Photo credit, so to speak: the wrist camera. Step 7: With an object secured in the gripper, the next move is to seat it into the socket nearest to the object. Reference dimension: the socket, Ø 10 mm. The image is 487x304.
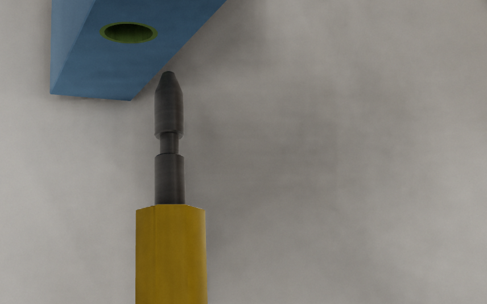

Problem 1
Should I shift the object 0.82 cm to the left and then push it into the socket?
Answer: No. Swing the object's rear end 9 degrees further from the camera, pivoting on its leading end. Then make that move, and guide it straight in.
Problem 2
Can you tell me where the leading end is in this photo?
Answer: (168, 73)
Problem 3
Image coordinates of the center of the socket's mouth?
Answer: (128, 33)
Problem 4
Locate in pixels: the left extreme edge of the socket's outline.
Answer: (104, 32)
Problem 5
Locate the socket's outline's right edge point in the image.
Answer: (153, 33)
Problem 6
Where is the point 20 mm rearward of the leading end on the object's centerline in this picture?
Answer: (169, 166)
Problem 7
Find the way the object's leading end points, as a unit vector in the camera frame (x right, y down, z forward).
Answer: [-0.02, -0.96, 0.27]
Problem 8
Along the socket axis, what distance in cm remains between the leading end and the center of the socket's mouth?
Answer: 0.87 cm
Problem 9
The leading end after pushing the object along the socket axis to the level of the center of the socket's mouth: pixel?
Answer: (168, 32)
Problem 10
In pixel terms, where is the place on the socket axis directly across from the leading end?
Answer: (128, 73)
